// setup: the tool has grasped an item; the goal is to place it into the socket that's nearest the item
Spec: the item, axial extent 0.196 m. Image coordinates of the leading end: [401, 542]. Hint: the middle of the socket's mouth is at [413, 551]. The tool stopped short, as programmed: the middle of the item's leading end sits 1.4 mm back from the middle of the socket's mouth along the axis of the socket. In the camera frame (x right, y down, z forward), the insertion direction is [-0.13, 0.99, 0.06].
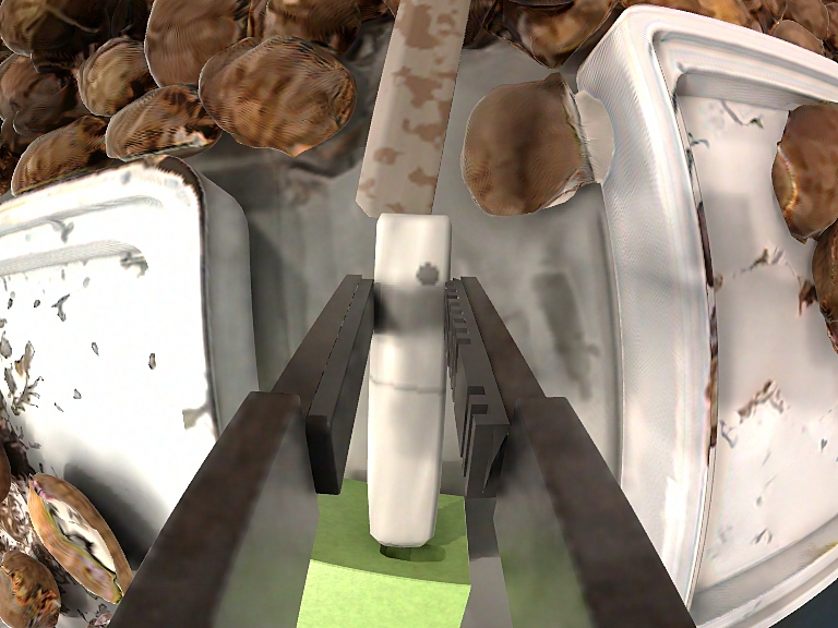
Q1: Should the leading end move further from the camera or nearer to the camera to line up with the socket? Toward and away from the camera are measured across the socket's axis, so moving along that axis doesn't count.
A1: nearer

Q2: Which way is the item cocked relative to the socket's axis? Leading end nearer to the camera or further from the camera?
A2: further

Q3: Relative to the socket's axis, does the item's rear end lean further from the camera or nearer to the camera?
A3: nearer

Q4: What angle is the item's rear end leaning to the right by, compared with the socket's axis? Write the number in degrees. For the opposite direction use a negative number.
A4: -4

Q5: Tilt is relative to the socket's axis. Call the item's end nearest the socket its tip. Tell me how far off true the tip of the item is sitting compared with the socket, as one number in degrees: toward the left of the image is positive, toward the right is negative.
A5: -4°
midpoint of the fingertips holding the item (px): [410, 302]
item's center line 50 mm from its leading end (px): [408, 407]
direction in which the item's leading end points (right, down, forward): [-0.05, 0.96, 0.27]
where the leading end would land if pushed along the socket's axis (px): [401, 546]
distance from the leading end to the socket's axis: 4.4 mm
